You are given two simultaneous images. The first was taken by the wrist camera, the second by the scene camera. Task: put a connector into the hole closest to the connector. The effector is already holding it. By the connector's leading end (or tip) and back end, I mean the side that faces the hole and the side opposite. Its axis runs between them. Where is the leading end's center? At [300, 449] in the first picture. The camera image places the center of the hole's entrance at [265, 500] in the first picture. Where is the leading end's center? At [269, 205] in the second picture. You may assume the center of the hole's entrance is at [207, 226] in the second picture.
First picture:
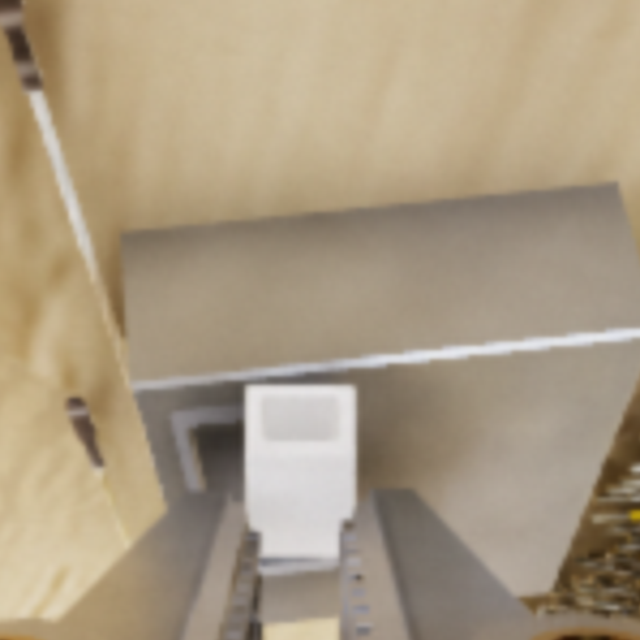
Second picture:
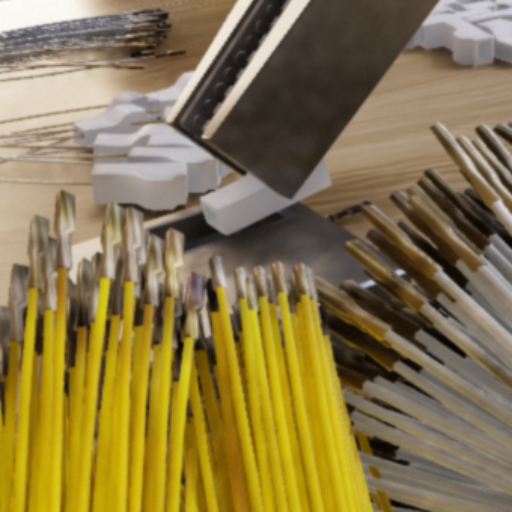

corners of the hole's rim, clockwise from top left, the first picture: [185, 427], [325, 412], [328, 558], [218, 571]
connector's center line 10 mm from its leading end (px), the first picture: [300, 542]
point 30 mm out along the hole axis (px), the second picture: [191, 98]
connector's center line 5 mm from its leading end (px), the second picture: [263, 184]
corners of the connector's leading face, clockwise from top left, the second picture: [206, 224], [308, 175], [332, 185], [226, 236]
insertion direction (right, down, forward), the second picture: [0.16, 0.89, 0.42]
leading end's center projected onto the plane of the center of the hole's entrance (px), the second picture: [269, 215]
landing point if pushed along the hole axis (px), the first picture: [297, 427]
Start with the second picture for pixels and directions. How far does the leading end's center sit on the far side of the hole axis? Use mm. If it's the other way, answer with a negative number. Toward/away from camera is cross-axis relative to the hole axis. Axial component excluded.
2.4
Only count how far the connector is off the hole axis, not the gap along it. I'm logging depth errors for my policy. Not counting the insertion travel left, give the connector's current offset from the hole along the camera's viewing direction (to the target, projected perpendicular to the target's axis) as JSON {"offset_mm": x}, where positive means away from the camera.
{"offset_mm": 2.4}
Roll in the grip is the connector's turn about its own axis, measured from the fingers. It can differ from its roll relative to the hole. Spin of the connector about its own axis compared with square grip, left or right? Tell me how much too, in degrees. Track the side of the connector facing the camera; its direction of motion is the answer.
left, 1 degree
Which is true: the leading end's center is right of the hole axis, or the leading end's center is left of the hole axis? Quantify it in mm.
right, 13.9 mm
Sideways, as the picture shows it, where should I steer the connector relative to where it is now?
Further left
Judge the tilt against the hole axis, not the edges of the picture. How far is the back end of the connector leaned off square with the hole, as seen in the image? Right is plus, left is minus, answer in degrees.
-10°
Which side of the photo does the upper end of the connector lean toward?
The left.
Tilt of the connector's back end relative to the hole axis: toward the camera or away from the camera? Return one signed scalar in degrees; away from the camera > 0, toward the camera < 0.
2
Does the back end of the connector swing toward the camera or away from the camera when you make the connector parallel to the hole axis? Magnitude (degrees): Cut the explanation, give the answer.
toward, 2 degrees
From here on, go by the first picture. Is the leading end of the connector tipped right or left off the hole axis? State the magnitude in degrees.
right, 6 degrees
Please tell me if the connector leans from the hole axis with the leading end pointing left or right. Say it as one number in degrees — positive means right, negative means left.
6
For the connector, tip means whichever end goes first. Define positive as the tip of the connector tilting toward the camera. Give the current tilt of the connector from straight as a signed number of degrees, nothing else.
8
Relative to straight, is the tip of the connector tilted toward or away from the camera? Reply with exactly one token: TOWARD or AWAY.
TOWARD
